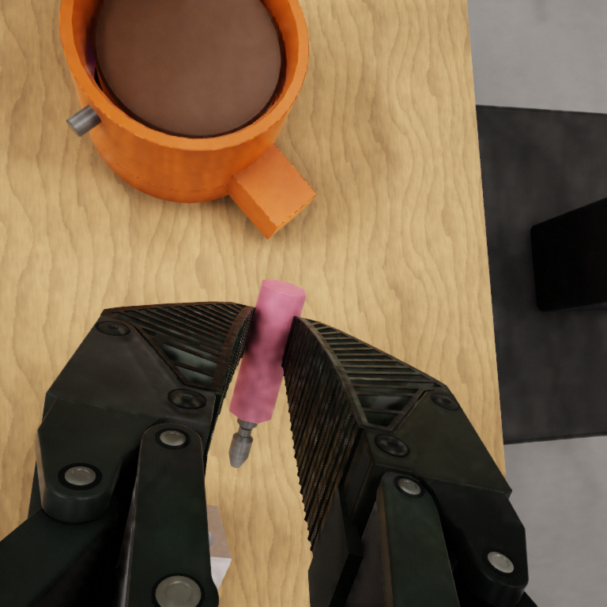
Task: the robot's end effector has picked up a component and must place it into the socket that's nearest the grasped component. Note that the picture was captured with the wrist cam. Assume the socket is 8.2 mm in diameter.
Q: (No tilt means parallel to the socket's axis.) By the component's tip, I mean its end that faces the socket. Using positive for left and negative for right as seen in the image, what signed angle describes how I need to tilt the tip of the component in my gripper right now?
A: 7°
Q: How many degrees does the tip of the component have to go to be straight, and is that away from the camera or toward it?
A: 2°, toward the camera
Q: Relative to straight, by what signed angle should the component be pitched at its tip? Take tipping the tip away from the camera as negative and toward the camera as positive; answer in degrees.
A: +2°
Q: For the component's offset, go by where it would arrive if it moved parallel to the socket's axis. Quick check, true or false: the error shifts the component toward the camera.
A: True
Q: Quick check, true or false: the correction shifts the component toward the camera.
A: False
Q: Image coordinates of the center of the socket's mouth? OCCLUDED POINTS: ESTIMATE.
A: (201, 537)
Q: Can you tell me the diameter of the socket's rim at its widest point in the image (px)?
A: 26 px
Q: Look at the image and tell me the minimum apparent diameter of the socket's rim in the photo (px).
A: 18 px
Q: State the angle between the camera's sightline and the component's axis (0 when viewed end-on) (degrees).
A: 57 deg
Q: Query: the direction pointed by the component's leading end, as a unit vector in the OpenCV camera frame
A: [-0.26, 0.93, 0.27]
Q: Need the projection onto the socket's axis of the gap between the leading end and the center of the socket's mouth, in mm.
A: 28.5 mm
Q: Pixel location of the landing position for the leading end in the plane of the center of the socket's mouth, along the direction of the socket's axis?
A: (201, 542)
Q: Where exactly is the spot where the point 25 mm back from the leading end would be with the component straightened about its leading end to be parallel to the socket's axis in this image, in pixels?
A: (267, 392)
